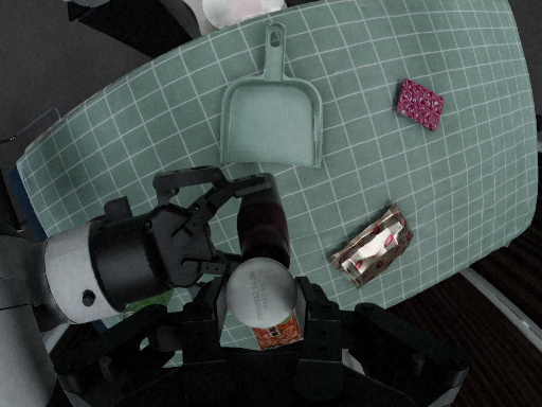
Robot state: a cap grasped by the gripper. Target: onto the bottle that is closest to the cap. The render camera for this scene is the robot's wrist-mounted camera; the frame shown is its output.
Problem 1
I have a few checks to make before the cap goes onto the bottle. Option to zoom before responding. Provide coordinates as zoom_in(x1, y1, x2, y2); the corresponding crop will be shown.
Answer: zoom_in(170, 190, 310, 330)
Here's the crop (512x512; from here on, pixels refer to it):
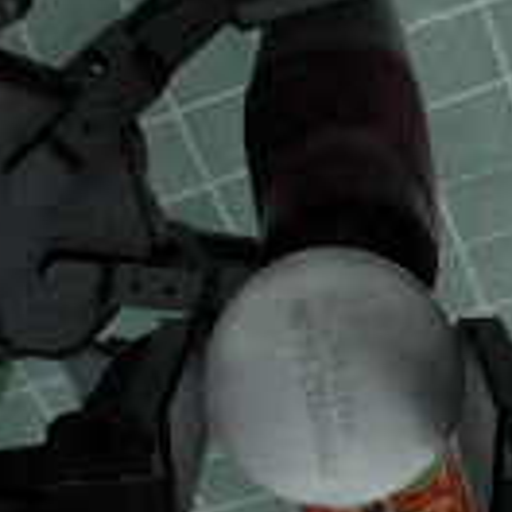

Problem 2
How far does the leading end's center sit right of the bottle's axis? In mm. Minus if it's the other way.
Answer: -3.4

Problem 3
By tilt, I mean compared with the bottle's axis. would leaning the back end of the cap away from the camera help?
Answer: yes

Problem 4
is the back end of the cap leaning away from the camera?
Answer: no

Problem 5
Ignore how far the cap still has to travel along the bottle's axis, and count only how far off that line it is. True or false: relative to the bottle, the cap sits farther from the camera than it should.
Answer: True

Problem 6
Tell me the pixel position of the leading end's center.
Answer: (333, 367)

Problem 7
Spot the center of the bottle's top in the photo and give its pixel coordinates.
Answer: (348, 269)

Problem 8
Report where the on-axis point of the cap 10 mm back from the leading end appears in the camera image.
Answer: (333, 378)

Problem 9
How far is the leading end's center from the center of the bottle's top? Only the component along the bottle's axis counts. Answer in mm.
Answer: 26.6 mm
